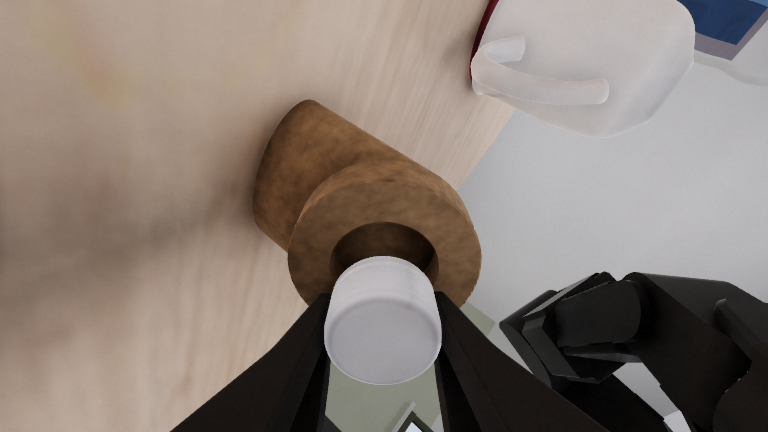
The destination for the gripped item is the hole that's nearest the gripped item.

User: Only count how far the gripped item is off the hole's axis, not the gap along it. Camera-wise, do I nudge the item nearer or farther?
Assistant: nearer
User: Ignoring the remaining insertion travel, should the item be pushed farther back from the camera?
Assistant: No.
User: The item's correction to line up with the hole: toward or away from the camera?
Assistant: Toward
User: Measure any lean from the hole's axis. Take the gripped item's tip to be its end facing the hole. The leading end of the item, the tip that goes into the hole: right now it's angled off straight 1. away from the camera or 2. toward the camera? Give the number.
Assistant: 1
